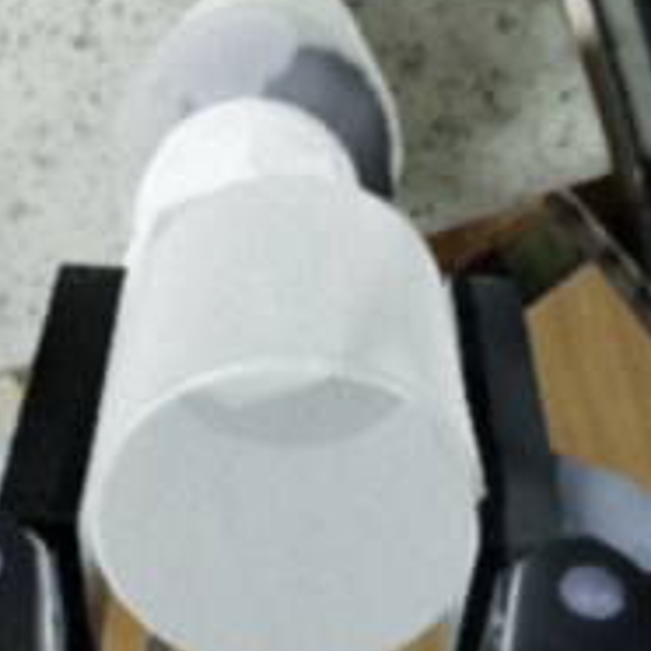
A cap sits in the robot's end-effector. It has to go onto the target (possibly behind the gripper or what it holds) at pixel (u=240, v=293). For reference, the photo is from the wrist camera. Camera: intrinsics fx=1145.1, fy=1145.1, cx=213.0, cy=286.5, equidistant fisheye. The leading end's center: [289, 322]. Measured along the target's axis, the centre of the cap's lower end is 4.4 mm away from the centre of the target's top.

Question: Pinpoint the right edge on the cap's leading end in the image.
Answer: [444, 333]
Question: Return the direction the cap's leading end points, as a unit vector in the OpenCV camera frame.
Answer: [0.07, -0.41, 0.91]
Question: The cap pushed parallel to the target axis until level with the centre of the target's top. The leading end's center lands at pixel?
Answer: [290, 308]
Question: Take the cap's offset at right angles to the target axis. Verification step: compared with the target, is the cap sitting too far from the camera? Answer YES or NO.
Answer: YES
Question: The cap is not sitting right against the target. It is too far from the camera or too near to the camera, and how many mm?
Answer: Too far from the camera, by 2 mm.
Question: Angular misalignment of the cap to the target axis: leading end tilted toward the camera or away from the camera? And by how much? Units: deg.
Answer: toward, 5°
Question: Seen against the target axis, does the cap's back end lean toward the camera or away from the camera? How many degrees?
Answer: away, 5°
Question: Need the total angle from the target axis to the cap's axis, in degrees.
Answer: 5°
